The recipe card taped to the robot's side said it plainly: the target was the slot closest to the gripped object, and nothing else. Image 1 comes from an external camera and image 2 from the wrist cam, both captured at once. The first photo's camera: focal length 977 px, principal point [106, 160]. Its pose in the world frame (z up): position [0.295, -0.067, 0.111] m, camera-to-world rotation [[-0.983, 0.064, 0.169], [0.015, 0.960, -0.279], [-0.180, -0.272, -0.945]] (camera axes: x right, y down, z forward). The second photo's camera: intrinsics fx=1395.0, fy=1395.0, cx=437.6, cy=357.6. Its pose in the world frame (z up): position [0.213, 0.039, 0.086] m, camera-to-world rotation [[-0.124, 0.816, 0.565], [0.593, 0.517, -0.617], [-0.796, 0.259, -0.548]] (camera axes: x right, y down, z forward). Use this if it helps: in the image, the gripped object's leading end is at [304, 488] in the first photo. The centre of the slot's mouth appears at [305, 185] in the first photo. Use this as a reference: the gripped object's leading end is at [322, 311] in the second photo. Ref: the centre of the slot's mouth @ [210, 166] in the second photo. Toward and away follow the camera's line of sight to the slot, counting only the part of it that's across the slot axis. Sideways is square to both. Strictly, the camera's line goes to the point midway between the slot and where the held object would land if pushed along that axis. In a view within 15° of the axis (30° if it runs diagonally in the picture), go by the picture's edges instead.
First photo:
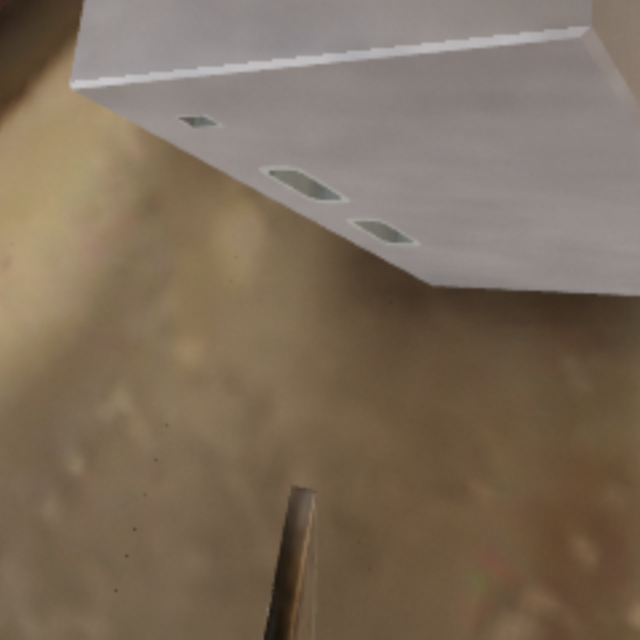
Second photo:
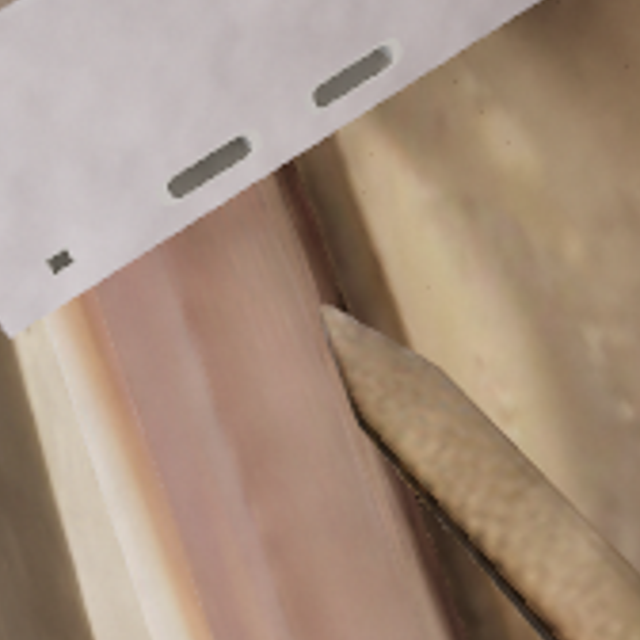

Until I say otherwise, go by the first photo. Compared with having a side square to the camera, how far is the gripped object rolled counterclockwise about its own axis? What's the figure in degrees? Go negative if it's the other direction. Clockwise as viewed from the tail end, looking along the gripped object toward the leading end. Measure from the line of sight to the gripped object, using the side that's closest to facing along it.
12.6
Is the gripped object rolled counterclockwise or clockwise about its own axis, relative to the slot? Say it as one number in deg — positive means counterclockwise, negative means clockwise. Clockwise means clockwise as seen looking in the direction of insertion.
-13.6
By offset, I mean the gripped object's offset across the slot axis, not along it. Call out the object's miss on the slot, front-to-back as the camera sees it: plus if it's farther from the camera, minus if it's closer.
-2.9 mm
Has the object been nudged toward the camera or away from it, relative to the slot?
Toward it
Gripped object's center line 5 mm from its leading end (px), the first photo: [298, 544]
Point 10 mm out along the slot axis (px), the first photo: [295, 280]
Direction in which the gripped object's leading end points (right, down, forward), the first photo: [0.16, -0.97, 0.18]
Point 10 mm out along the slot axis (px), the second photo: [251, 216]
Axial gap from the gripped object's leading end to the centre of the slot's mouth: 29.8 mm
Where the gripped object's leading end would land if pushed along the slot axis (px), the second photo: [190, 151]
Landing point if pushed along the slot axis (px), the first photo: [336, 181]
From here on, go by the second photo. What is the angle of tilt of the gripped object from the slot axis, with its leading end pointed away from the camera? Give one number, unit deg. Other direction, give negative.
-2.8
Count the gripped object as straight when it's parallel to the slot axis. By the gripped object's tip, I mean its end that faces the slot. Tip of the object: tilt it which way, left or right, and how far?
2.5° to the right
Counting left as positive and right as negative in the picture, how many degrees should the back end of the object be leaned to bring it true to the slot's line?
2.5°
